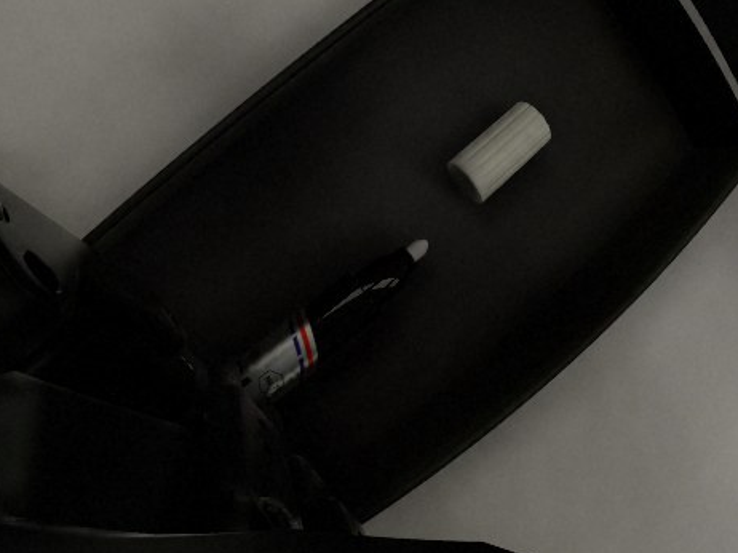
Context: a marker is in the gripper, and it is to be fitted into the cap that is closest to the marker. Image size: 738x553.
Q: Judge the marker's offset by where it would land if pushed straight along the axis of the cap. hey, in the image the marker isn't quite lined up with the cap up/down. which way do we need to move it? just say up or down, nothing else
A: up
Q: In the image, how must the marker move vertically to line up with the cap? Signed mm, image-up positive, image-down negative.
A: +5.1 mm
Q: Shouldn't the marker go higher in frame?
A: Yes
